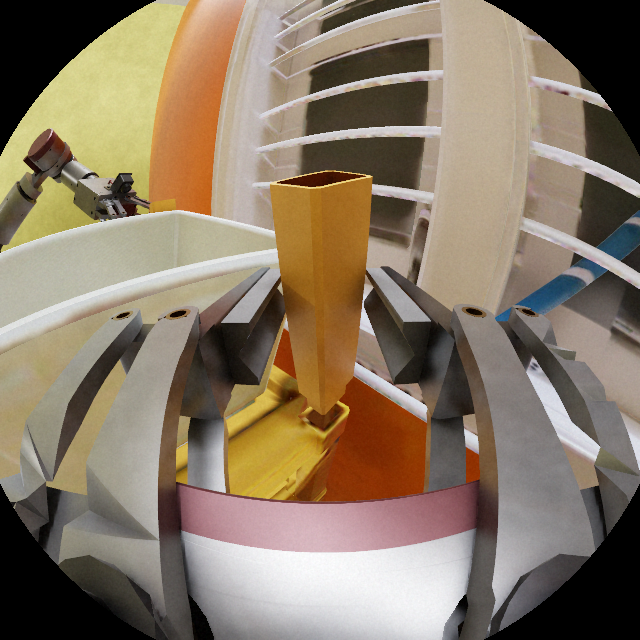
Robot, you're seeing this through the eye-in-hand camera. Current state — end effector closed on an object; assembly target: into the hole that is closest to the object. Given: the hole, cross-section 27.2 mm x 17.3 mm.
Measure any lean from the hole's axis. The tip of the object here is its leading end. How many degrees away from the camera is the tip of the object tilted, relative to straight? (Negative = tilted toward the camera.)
17°
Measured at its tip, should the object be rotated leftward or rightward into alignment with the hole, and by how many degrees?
Leftward, 5°
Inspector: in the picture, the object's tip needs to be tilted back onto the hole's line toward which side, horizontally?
Left
